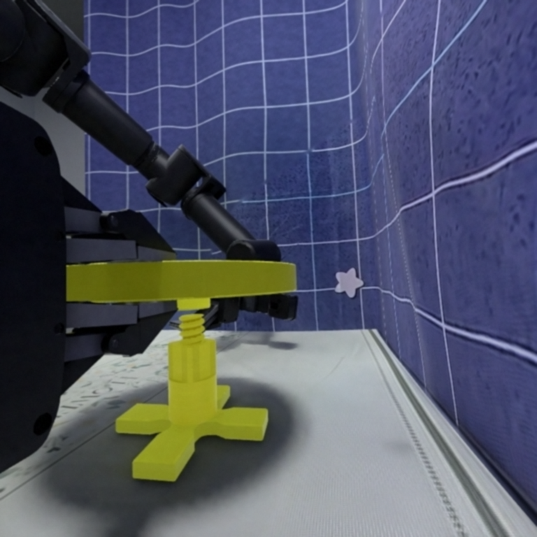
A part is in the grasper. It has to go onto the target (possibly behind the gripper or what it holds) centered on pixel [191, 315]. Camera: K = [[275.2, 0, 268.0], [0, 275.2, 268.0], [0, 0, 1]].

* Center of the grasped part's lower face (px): (186, 308)
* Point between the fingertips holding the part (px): (154, 282)
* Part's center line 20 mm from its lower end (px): (185, 285)
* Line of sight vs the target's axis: 82.8 deg
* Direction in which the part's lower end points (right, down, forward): [0.03, 1.00, -0.05]
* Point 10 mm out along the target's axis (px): (191, 304)
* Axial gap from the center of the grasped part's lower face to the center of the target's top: 7.2 mm
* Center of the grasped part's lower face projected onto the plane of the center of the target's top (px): (186, 316)

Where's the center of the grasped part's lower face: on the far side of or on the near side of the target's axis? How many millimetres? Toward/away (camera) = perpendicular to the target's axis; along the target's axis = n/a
Can't tell exactly from this view: somewhere between 23.0 mm to the near side and 6.0 mm to the far side. I'd look again from closer, or from another side.

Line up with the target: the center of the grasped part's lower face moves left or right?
Right

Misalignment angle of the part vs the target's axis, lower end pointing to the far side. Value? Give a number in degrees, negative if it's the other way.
-1.0

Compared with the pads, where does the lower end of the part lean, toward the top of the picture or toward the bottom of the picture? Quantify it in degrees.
89.9 deg down
